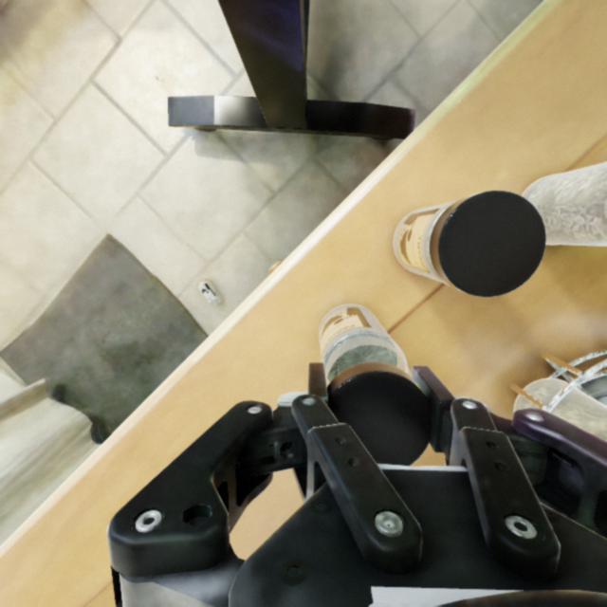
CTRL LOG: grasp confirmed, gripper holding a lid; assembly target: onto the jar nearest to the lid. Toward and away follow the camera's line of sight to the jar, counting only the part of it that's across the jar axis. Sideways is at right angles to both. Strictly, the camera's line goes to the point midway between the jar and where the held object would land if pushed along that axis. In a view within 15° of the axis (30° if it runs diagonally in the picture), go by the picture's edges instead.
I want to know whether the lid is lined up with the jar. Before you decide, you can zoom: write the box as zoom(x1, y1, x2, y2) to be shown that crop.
zoom(270, 280, 490, 500)
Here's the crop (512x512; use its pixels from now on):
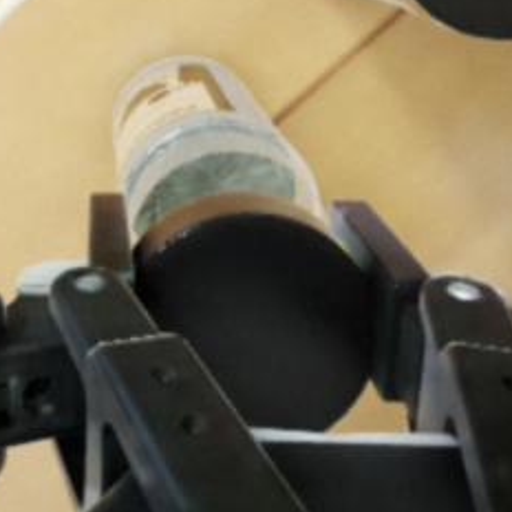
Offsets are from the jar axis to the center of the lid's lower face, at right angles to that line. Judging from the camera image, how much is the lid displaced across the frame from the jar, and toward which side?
2.5 mm toward the left
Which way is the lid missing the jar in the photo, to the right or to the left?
It's missing it to the left.
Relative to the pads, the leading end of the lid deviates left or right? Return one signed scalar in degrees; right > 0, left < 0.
1
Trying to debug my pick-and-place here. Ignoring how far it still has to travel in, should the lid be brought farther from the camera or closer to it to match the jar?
Closer
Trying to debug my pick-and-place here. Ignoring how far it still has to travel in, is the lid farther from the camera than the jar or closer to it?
Farther
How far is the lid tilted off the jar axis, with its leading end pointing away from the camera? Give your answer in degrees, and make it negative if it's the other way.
2
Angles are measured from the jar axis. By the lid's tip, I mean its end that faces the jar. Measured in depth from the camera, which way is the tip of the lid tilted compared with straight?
Away from the camera
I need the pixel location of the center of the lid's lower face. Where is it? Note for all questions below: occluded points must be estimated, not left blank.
(236, 305)
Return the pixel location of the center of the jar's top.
(219, 219)
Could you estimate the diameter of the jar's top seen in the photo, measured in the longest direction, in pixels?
203
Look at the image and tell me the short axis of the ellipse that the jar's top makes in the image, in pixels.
188
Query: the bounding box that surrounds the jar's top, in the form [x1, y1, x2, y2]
[118, 121, 321, 313]
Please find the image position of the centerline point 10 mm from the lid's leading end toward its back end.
(246, 332)
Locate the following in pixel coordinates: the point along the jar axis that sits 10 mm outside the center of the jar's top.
(226, 238)
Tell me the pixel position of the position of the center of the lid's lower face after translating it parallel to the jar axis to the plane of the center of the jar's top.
(216, 245)
